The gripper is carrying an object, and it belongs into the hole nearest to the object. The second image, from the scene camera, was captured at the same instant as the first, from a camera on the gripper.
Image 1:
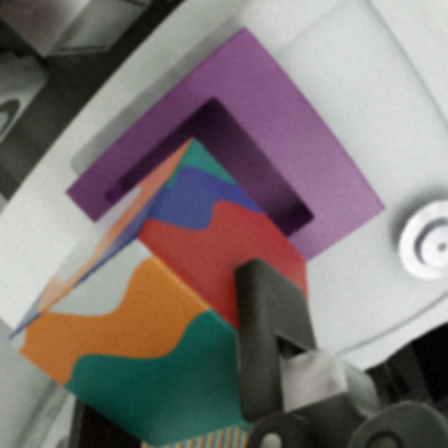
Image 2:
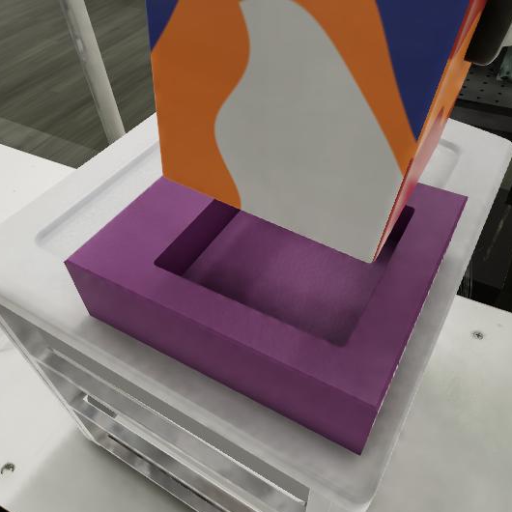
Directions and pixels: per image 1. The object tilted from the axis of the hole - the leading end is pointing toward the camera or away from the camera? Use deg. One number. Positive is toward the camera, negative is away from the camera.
5

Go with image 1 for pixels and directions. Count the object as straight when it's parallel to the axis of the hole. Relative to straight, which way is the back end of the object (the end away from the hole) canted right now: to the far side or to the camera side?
Far side

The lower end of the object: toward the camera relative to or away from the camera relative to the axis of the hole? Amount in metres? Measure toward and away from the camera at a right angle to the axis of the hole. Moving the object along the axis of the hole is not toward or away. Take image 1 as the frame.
Away, 0.0042 m

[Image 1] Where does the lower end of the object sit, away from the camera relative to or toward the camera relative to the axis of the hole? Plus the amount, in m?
Away, 0.0042 m
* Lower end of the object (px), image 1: (191, 246)
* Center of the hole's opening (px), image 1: (206, 205)
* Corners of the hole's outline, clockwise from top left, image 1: (102, 194), (214, 94), (316, 217), (200, 295)
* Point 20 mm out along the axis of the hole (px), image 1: (199, 227)
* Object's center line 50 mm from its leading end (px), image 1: (154, 356)
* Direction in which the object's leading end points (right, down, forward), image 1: [0.17, -0.49, 0.86]
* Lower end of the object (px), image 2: (308, 162)
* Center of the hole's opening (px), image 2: (289, 234)
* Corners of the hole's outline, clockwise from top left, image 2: (253, 158), (416, 208), (343, 348), (151, 263)
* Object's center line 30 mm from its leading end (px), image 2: (329, 48)
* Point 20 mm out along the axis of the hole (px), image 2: (291, 183)
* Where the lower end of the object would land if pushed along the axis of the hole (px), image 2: (303, 235)
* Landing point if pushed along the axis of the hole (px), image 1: (202, 214)

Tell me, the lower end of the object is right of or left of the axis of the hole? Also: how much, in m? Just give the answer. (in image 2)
Right, 0.0042 m

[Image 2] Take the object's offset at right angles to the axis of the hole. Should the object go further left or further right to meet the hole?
left

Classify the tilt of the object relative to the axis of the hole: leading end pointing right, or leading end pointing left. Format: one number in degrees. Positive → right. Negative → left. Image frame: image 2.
-5
